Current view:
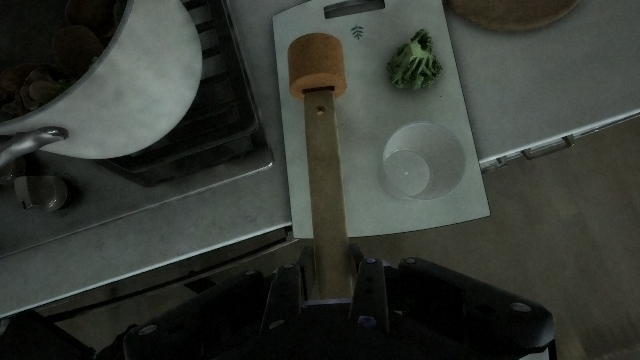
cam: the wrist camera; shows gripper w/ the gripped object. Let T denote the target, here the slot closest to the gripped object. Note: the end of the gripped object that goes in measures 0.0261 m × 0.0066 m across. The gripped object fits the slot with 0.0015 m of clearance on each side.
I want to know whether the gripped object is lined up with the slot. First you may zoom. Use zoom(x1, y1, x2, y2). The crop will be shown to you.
zoom(210, 40, 380, 210)
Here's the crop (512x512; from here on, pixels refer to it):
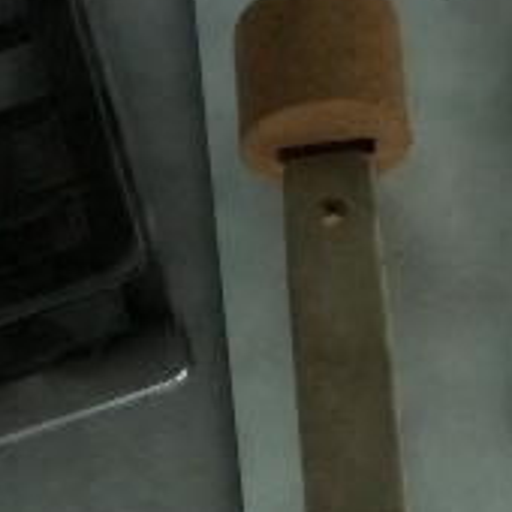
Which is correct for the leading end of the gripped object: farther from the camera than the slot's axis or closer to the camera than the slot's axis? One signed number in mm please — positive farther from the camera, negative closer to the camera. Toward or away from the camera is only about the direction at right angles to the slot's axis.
-2.7
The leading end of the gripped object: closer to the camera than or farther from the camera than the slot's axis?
closer
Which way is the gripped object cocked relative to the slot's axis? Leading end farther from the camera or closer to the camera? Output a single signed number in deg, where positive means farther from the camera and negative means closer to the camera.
9
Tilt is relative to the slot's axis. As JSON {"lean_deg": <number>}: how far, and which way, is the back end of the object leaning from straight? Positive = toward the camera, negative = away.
{"lean_deg": 9}
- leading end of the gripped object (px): (326, 158)
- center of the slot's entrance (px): (325, 151)
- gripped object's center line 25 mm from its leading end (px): (332, 234)
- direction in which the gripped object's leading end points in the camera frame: [-0.07, -0.95, 0.32]
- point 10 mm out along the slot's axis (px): (328, 183)
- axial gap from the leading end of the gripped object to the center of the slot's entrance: 3.7 mm
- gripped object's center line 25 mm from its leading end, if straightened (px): (332, 241)
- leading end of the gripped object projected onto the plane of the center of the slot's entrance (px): (325, 146)
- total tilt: 9°
